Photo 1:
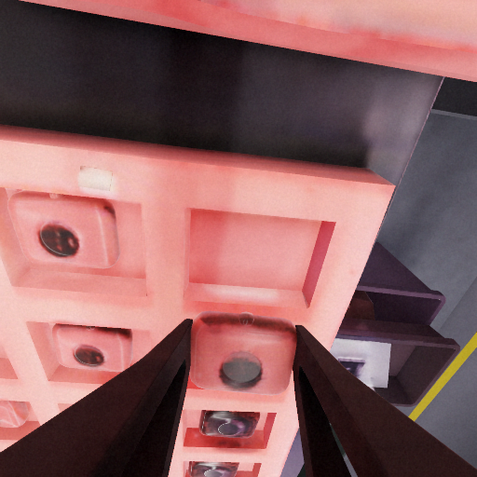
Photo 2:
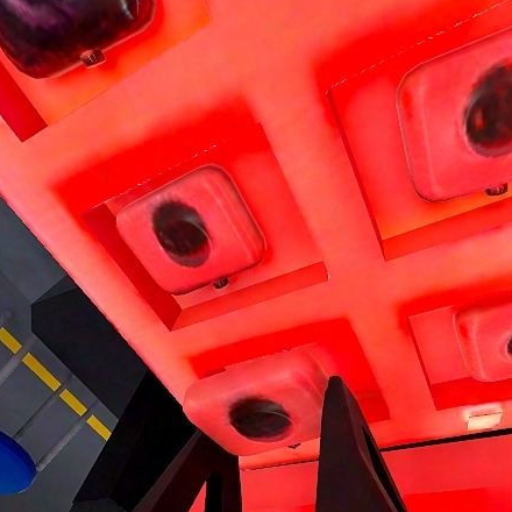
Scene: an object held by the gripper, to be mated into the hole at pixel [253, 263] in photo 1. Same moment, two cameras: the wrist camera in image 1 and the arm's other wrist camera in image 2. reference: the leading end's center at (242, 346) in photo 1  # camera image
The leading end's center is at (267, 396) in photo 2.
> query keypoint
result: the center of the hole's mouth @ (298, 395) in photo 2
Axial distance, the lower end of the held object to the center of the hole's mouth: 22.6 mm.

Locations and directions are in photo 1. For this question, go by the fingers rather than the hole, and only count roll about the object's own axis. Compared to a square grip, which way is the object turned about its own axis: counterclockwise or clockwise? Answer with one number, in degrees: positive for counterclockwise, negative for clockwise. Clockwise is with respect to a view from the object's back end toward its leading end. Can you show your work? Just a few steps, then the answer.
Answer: Across its leading end, its midline runs from (192, 342) to (291, 351)
Square in the fingers, that would run from (192, 344) to (291, 349)
So it's rolled about 3° clockwise
So: -3
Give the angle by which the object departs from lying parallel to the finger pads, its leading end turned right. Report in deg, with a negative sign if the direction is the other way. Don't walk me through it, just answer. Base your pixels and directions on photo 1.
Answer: 0
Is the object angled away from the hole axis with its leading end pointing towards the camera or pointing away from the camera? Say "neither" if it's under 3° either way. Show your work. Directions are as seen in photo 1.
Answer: If it were straight, the object would be seen about 51° from end-on
It's seen about 43° from end-on
Its back end leans 51 - 43 = 8° towards the camera, so its leading end points away from the camera
So: away
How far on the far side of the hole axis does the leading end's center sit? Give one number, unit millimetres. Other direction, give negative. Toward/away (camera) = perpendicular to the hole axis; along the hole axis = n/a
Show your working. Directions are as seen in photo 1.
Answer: Photo 1: leading end at (242, 346), hole at (253, 263)
Photo 2: leading end at (267, 396), hole at (298, 395)
Let g be the gap along the axis, d the offset away from photo 1's camera, and s the offset to the right in photo 1
s ≈ -7.6 mm
In photo 1 it looks 33.5 mm out along the axis: 0.57 g + 0.82 d + 0.05 s = 33.5
In photo 2 it looks 1.1 mm out along the axis: 0.76 g - 0.51 d + 0.39 s = 1.1
Solving: g = 22.6 mm, d = 25.6 mm
So: 25.6
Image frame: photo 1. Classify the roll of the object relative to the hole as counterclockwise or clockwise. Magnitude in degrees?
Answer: counterclockwise, 1°
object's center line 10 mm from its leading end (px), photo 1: (241, 366)
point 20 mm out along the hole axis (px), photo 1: (257, 293)
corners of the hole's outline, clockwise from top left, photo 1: (183, 206), (336, 221), (309, 309), (182, 300)
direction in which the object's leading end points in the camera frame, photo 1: [0.03, -0.35, 0.94]
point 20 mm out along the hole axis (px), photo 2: (294, 441)
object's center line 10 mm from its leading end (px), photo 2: (266, 426)
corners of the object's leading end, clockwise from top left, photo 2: (176, 384), (306, 340), (350, 407), (237, 438)
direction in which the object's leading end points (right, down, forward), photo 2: [-0.02, -0.64, 0.77]
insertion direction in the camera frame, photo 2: [0.10, -0.56, 0.82]
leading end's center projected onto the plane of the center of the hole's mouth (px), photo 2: (276, 346)
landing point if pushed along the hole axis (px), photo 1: (240, 308)
